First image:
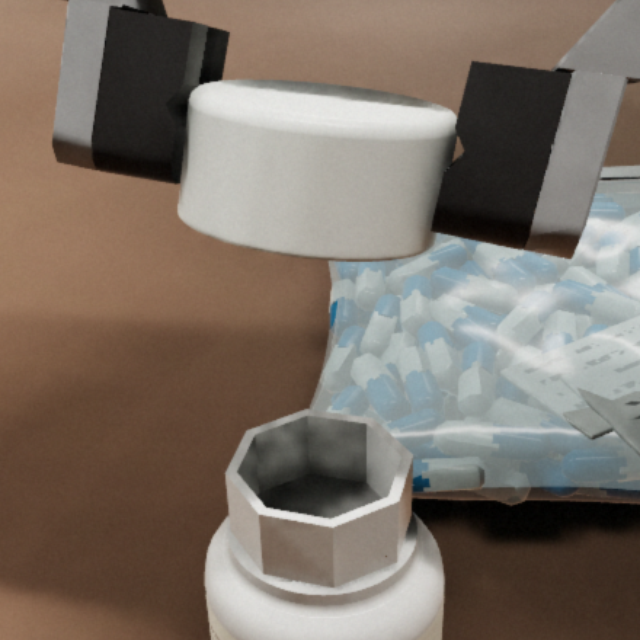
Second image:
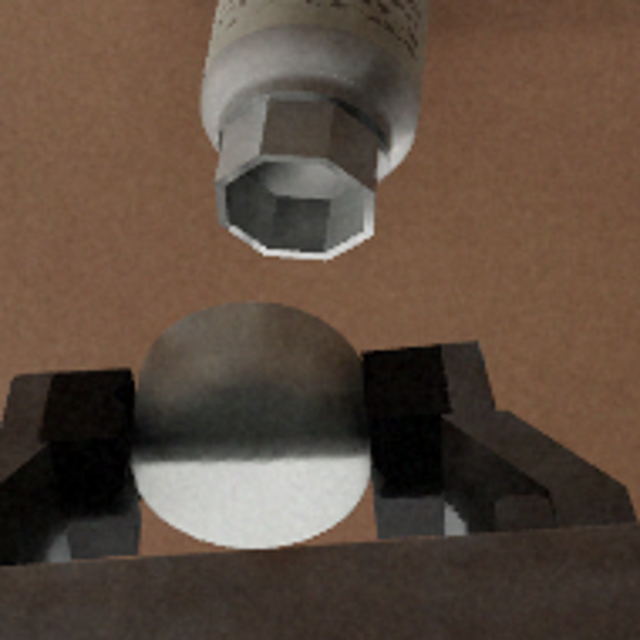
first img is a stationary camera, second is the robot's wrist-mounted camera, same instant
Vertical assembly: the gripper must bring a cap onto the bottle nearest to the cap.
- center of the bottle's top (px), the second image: (294, 209)
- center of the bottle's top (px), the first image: (318, 464)
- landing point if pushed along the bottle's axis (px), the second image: (282, 194)

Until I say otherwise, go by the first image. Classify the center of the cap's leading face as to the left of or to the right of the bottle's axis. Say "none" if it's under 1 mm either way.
none

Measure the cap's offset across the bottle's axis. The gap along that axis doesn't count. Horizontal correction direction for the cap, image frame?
right

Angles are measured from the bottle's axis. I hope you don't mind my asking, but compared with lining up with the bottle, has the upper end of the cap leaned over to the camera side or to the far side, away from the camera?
Far side

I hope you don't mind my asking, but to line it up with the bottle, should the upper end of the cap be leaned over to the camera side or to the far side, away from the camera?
Camera side
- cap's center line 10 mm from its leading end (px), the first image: (317, 137)
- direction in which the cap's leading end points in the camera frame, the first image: [-0.07, 0.91, 0.41]
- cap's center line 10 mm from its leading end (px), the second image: (251, 444)
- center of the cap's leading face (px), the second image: (252, 390)

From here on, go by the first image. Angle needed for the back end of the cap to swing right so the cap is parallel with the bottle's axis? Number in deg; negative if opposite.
-10

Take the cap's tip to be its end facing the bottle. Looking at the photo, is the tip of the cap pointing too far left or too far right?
It's pointing too far left.

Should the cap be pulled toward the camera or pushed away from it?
pulled

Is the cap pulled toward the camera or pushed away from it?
pushed
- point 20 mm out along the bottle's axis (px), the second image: (278, 322)
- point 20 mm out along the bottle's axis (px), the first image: (314, 335)
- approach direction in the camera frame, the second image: [0.13, -0.78, 0.62]
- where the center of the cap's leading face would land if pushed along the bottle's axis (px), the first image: (312, 448)
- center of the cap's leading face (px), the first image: (304, 225)

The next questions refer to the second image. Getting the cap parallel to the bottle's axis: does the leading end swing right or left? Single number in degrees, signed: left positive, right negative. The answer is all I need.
-5

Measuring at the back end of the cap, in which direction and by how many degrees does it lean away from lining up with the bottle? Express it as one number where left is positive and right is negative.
-5°
